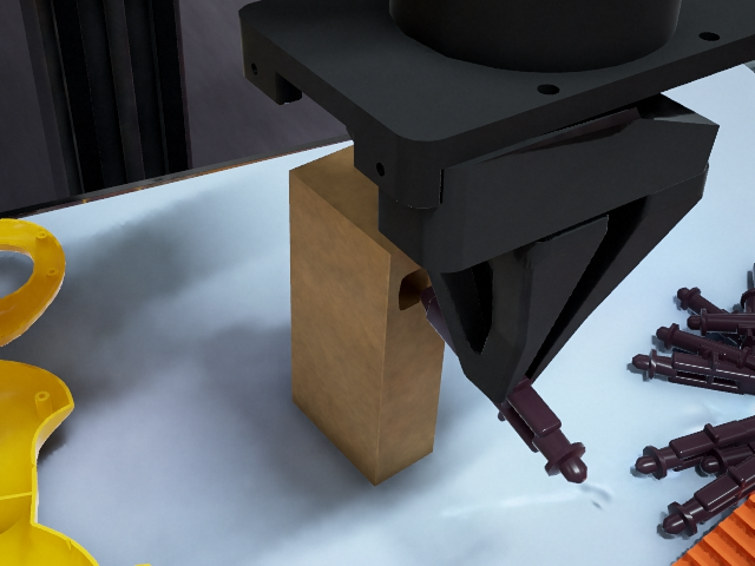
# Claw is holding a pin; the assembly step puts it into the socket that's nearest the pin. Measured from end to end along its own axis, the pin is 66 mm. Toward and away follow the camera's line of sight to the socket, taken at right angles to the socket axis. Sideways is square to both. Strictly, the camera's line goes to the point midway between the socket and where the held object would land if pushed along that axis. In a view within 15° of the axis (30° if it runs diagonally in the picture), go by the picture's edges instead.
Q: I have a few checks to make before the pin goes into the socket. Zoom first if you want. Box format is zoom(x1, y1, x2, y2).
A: zoom(370, 240, 490, 360)
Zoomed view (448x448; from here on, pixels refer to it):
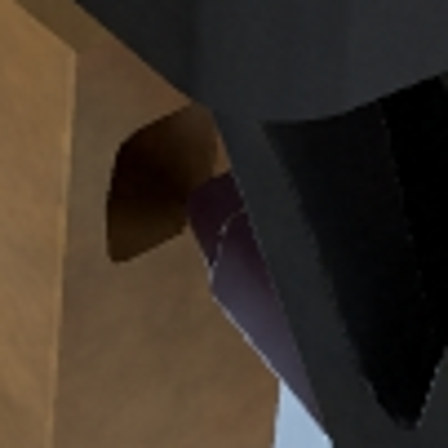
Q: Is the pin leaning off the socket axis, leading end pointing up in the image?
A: Yes
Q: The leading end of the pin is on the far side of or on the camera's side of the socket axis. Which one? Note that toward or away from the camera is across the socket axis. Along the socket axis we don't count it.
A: Camera's side
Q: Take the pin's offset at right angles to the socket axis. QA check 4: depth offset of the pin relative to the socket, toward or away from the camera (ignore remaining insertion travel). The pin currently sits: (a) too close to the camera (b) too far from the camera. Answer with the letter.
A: a
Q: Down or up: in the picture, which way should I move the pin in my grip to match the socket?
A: down
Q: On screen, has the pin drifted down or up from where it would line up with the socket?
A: Up
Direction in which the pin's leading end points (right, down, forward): [-0.54, -0.67, 0.51]
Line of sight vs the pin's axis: 61.5°
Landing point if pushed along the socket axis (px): (171,159)
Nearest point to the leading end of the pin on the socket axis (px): (204,217)
